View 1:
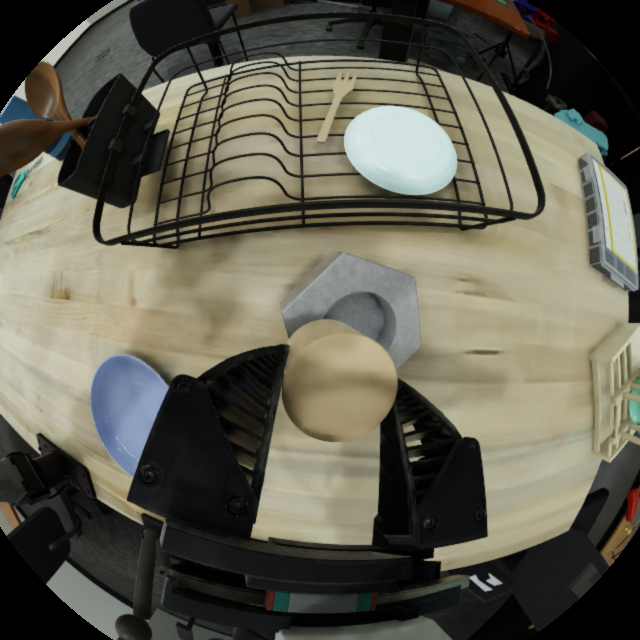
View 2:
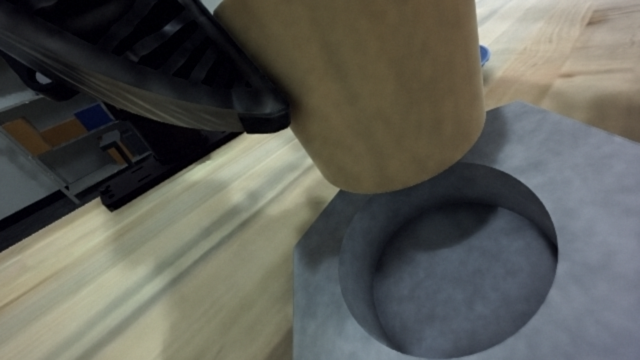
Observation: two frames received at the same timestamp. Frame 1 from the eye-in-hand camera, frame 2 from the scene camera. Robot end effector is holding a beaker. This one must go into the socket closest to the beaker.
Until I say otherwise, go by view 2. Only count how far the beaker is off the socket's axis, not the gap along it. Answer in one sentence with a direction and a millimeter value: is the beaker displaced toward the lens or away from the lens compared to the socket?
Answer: It is displaced 30.7 mm away from the lens.

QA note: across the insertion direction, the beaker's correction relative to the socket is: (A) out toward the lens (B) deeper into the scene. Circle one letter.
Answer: A

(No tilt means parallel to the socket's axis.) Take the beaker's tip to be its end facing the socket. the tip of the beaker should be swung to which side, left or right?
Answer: right

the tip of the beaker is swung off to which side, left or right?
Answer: left

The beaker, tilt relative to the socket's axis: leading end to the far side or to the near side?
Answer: Far side

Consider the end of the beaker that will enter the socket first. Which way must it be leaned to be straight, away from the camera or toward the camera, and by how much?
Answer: Toward the camera, 6.0°

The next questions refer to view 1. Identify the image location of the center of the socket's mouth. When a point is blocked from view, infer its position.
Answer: [359, 331]

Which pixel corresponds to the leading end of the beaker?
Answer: [324, 361]

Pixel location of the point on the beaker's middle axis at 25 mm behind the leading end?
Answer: [331, 372]

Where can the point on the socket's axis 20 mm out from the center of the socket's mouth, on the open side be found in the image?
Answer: [369, 341]

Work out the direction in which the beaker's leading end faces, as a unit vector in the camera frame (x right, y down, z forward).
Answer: [-0.13, -0.11, 0.98]

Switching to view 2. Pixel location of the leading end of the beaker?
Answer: [390, 132]

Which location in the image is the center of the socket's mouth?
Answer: [419, 238]

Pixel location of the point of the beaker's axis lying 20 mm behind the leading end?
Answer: [370, 83]

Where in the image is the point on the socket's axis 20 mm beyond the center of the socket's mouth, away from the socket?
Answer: [386, 199]

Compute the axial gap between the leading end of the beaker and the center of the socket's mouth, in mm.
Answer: 18.5

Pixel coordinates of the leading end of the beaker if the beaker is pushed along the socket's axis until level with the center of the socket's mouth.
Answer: [413, 165]

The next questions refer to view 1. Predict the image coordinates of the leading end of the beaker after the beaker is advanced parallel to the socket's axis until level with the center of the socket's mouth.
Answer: [319, 350]

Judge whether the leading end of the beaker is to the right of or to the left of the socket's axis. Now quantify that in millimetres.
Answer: 30.8 mm left

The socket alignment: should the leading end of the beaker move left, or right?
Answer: Right

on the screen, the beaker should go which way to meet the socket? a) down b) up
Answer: b

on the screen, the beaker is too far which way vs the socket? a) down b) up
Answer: a
